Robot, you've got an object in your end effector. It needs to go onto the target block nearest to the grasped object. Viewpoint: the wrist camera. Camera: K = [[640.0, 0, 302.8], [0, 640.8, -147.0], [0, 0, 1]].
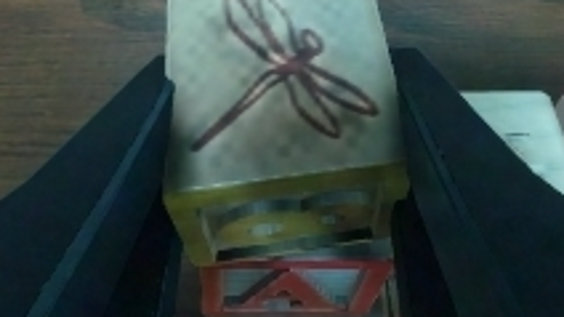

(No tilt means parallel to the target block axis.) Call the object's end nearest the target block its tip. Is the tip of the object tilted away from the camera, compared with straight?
Yes
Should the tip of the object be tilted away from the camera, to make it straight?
No
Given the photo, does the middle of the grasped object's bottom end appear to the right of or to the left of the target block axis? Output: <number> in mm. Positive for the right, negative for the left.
-2.3
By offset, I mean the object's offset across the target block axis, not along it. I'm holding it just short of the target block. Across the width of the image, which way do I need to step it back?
To the right.
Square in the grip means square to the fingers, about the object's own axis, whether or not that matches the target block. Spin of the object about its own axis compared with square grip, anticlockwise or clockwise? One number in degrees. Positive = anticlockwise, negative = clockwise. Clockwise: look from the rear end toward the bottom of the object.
6.6
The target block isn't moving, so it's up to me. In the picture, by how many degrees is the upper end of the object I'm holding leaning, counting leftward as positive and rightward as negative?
5.6°
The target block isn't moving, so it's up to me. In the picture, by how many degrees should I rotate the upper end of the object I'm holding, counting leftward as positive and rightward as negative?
-5.6°
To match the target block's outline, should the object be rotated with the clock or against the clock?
with
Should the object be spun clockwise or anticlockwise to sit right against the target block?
clockwise
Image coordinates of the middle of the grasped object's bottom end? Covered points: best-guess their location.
(285,149)
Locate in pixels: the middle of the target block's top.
(297,158)
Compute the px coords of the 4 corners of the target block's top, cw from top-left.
(217,72), (373,77), (395,262), (201,262)
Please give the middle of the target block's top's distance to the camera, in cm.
11.8 cm
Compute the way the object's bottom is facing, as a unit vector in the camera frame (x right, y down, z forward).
[0.01, 0.72, 0.69]
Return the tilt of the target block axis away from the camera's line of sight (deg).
24.1°
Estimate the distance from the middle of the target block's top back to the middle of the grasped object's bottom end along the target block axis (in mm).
3.2 mm
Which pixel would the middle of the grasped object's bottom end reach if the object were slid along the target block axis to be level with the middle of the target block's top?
(283,158)
